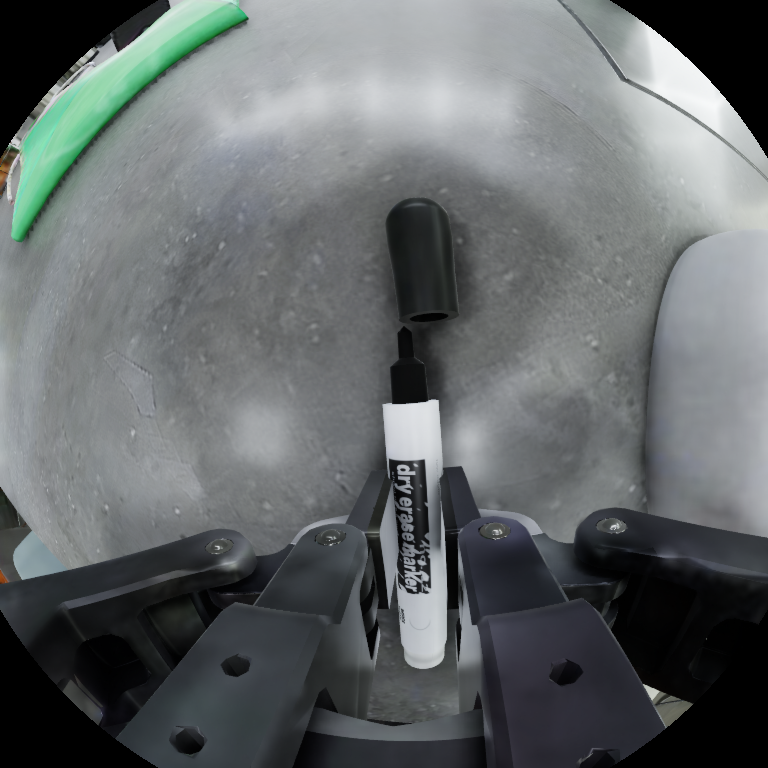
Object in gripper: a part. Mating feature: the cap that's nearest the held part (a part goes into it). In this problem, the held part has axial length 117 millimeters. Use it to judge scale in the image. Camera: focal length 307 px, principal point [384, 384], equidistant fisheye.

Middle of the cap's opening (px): [429, 317]
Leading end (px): [403, 325]
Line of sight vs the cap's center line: 78 degrees
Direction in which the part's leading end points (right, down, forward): [-0.08, -1.00, 0.01]
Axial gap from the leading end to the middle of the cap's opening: 1.4 mm
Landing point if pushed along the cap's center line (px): [403, 320]
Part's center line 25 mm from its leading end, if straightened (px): [411, 417]
